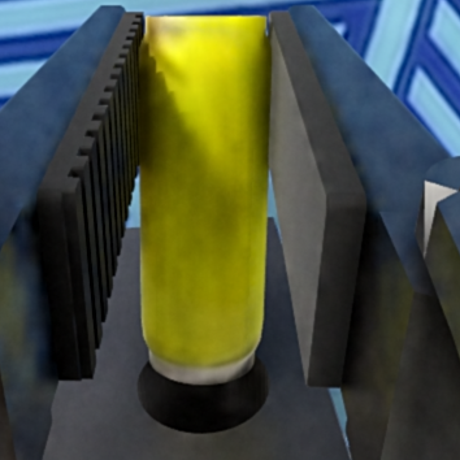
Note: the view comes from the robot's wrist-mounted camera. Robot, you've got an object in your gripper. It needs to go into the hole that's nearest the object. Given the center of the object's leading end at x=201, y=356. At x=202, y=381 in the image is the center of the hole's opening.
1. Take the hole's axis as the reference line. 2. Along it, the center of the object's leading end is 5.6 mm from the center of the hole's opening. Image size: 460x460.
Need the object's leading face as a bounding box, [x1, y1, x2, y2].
[149, 332, 254, 384]
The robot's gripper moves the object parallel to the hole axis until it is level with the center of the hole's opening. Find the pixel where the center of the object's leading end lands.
x=203, y=380
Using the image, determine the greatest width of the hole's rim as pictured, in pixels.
133 px
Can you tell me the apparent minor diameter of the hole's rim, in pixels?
95 px
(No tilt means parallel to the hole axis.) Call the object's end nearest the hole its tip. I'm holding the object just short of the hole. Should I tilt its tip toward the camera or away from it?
Away from the camera.
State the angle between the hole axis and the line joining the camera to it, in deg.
46°
